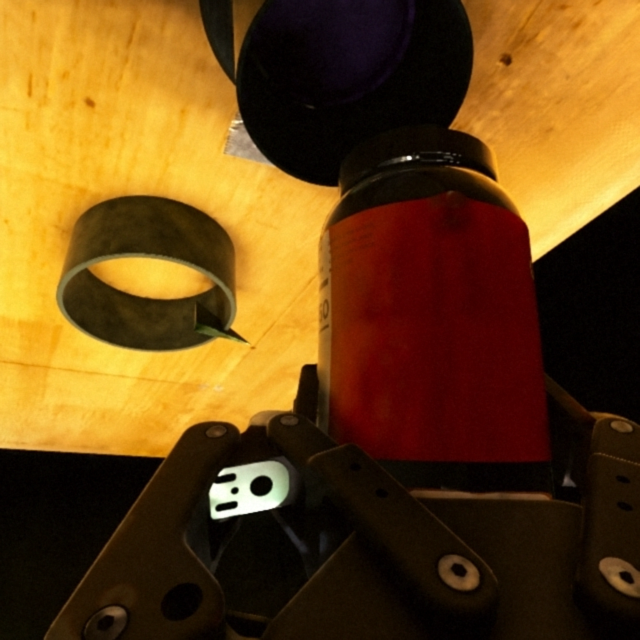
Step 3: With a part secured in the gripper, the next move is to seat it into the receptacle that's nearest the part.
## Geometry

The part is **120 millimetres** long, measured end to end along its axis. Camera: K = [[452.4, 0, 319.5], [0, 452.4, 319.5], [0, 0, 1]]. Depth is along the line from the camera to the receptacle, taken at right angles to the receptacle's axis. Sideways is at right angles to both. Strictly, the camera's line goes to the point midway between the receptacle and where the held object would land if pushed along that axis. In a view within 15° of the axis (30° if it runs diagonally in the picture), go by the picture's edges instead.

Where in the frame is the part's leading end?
(414, 174)
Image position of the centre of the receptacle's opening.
(355, 93)
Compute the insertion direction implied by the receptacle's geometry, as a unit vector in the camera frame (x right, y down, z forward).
[-0.12, -0.83, 0.55]
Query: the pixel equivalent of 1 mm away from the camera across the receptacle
2.7
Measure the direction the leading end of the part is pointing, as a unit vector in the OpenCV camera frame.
[0.02, -0.97, 0.25]
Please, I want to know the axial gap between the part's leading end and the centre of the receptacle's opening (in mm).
14.2 mm
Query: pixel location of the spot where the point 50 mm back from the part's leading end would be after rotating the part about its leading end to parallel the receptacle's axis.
(452, 280)
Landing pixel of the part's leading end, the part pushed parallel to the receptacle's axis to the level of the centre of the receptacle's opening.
(406, 150)
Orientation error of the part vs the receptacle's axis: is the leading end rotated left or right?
Right
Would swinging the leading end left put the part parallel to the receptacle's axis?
Yes
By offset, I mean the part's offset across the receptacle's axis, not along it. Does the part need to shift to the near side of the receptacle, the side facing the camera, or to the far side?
near
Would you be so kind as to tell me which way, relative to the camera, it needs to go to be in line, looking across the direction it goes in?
Toward the camera
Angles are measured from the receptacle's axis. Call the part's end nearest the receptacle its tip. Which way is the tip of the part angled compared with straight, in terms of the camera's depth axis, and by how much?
Toward the camera, 15°
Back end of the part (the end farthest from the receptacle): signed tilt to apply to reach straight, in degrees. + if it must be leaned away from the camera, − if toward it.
-15°
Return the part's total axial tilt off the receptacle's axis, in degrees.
21°
